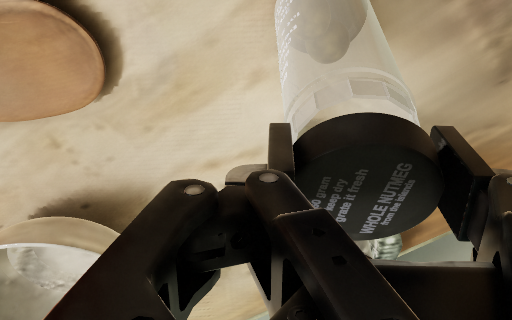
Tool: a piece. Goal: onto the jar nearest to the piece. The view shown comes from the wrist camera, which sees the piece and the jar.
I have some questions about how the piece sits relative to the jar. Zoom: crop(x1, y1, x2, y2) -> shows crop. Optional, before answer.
crop(270, 10, 510, 250)
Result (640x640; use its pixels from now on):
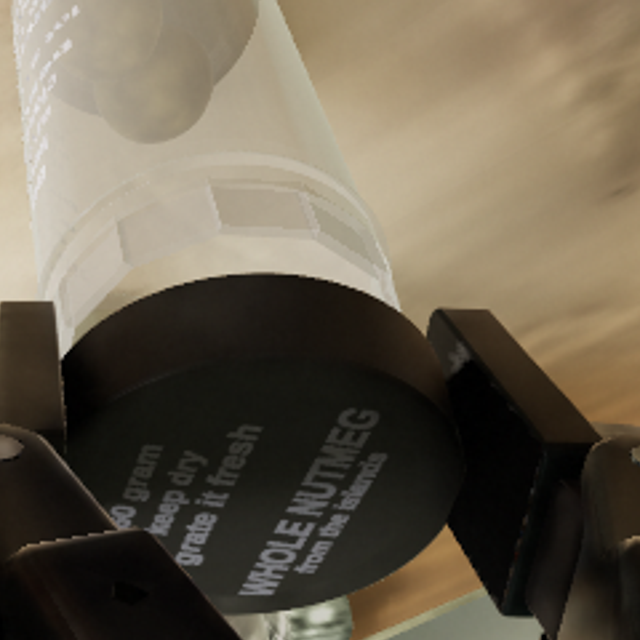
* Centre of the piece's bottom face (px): (238, 419)
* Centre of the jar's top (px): (228, 369)
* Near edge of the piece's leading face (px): (195, 277)
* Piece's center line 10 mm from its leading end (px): (246, 481)
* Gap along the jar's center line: 2.9 mm
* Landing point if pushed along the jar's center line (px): (233, 404)

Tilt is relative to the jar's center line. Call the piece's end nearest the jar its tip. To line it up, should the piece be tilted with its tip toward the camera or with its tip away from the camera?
Tilt it 3° with its tip away from the camera.

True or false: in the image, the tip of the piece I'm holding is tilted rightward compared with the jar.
True

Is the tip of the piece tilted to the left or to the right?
The tip is tilted to the right.

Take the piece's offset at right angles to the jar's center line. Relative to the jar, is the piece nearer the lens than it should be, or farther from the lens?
Farther

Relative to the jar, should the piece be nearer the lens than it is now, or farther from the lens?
Nearer
